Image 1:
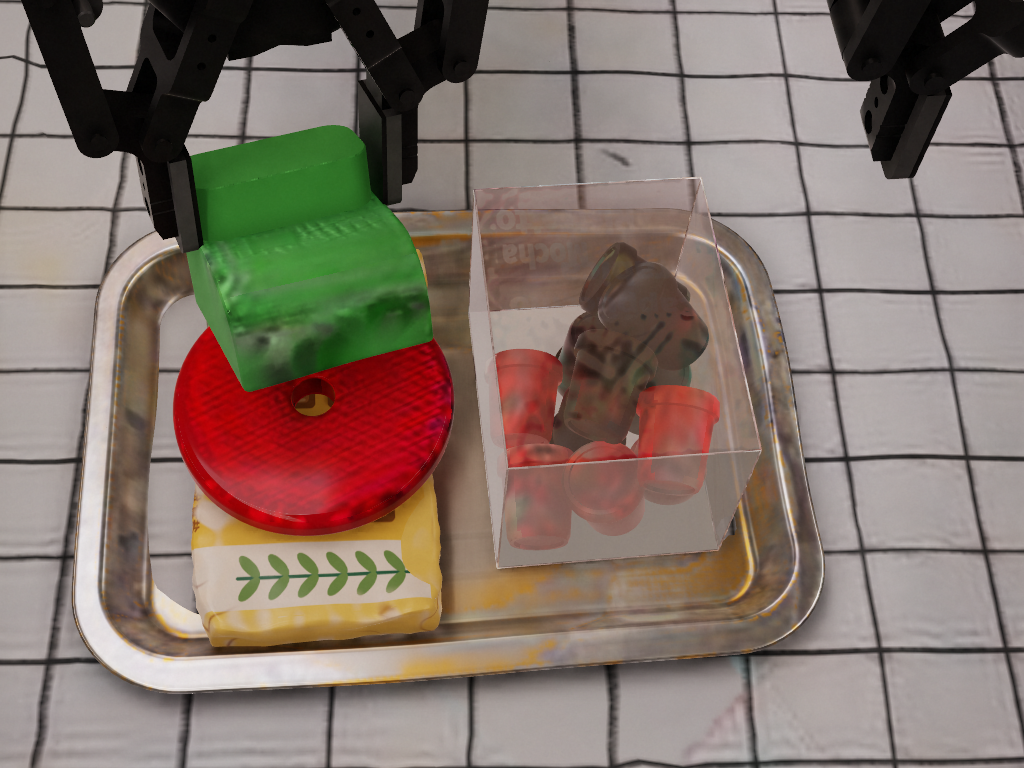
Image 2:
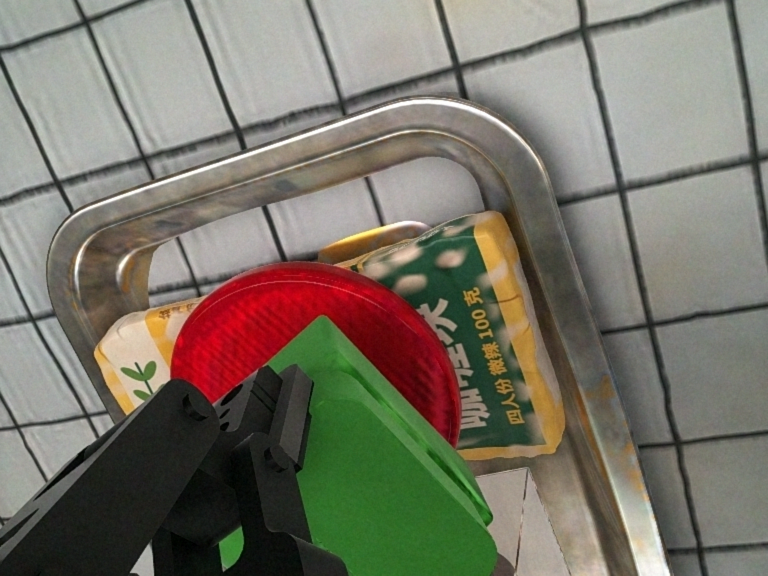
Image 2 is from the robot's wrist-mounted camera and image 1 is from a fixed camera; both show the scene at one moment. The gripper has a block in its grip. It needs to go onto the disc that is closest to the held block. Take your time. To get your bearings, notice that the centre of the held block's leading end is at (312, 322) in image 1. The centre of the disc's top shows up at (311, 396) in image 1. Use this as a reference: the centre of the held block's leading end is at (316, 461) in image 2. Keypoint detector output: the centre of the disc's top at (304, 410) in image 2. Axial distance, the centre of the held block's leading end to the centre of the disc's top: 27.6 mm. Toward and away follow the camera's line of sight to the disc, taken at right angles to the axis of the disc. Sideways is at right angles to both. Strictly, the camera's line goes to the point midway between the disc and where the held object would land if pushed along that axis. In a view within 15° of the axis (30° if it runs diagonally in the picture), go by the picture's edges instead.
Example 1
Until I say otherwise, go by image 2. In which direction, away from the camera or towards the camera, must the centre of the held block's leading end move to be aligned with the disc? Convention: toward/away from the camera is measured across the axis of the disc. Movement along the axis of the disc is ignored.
Away
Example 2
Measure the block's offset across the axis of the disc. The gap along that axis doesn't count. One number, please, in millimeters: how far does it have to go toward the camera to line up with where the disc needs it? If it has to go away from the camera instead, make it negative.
-8.0 mm
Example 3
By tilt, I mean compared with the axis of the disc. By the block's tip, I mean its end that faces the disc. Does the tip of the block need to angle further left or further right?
Further right
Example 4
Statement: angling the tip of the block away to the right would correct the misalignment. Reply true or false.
true
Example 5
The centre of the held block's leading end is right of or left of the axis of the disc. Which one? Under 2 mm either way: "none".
Right
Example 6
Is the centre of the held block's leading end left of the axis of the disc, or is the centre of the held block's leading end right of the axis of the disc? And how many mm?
10.6 mm right
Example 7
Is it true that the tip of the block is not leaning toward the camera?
Yes
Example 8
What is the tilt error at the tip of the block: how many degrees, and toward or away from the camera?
22° away from the camera
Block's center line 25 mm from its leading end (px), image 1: (302, 256)
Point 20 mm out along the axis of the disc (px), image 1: (307, 367)
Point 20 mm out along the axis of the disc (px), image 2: (283, 446)
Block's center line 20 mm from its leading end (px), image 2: (322, 493)
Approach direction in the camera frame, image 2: [0.23, -0.41, 0.88]
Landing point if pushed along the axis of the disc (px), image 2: (342, 409)
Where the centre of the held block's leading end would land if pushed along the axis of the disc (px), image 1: (318, 364)
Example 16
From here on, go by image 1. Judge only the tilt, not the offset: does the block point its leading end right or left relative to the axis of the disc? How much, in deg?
1° right
